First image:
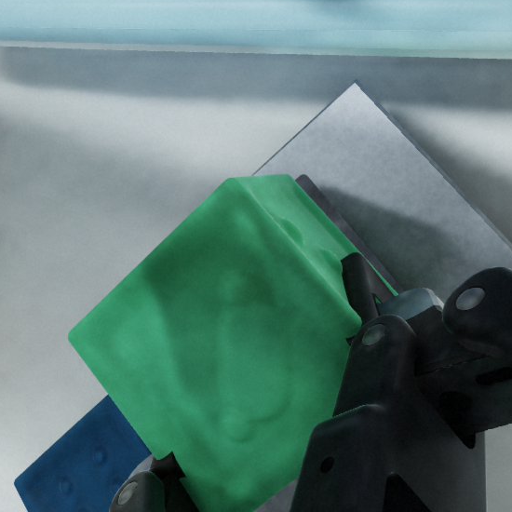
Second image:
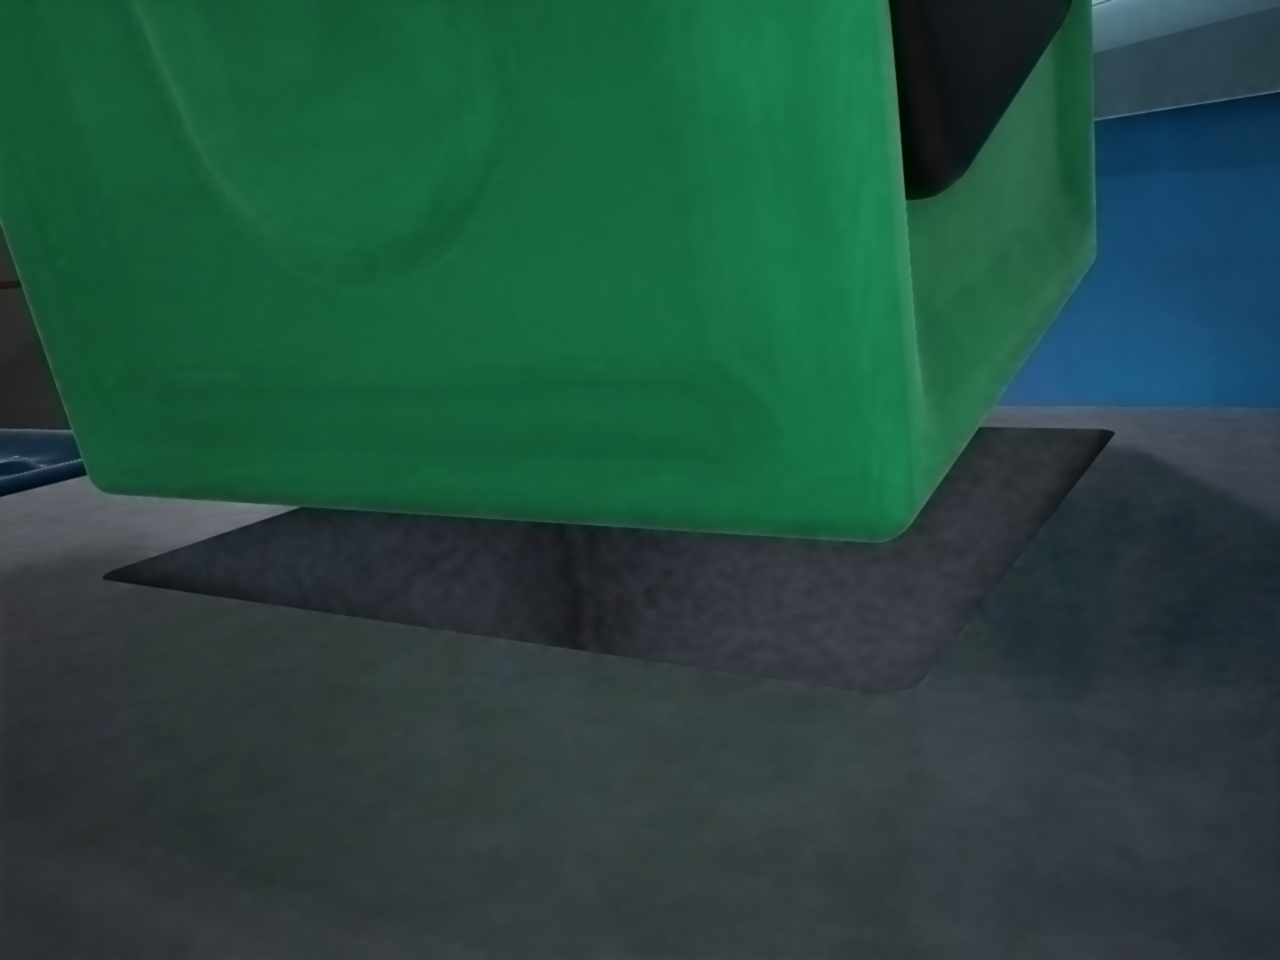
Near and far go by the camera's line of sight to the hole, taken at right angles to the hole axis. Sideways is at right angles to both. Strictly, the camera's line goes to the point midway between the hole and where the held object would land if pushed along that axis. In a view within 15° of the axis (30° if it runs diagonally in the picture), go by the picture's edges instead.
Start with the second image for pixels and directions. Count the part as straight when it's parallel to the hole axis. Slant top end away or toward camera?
away
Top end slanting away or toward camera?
toward
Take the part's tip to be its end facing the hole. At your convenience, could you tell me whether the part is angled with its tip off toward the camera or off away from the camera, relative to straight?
Away
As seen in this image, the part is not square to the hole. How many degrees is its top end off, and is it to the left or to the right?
4 degrees, to the left
